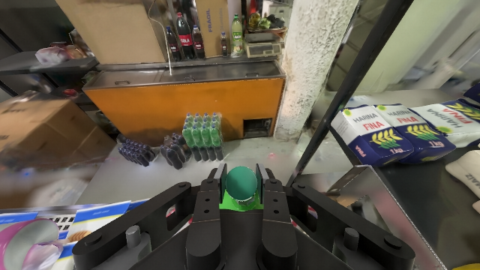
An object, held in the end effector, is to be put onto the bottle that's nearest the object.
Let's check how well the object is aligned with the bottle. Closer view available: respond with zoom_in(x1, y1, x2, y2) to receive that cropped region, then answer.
zoom_in(190, 130, 290, 230)
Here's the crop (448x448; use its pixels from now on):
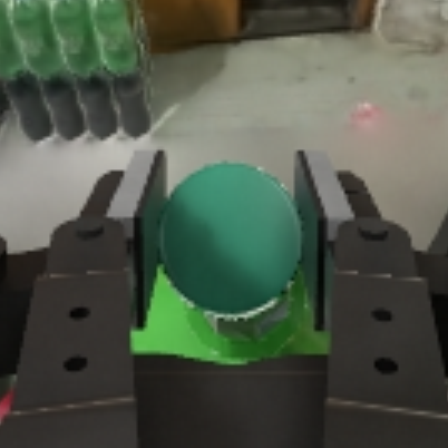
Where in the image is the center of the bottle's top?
(244, 271)
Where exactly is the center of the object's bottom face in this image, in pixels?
(230, 243)
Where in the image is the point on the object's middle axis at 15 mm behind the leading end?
(230, 235)
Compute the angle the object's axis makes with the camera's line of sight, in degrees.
6°
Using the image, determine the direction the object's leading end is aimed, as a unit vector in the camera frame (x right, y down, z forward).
[0.01, 0.43, 0.91]
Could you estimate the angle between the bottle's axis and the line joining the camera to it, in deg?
22°
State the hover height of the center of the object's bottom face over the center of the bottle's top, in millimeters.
21.9 mm
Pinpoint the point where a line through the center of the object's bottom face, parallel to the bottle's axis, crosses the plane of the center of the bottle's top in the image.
(231, 281)
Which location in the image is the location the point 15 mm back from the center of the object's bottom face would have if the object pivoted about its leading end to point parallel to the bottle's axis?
(229, 213)
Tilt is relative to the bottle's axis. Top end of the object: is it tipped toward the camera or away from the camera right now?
toward
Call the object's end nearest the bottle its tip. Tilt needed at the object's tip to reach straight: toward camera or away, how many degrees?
Toward, 17°
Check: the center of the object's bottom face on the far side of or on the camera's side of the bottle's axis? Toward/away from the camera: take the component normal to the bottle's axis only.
camera's side
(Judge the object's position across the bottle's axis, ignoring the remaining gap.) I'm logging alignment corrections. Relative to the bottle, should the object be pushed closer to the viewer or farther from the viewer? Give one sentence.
It should be pushed farther from the viewer.
